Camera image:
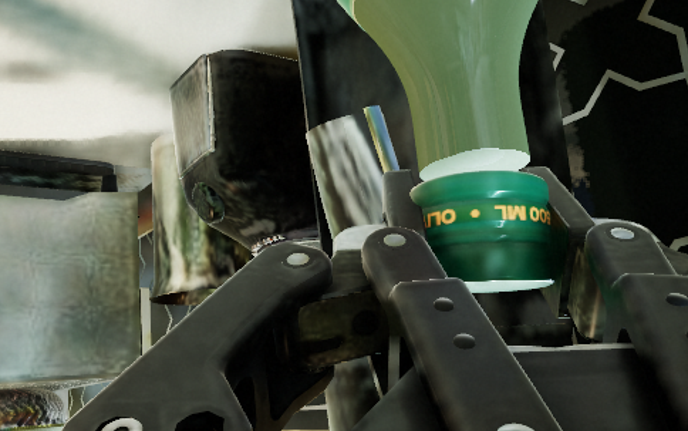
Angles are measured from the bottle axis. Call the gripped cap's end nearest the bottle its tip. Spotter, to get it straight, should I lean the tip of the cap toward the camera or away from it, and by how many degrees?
Away from the camera, 2°
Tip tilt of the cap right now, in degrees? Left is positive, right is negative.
-4°
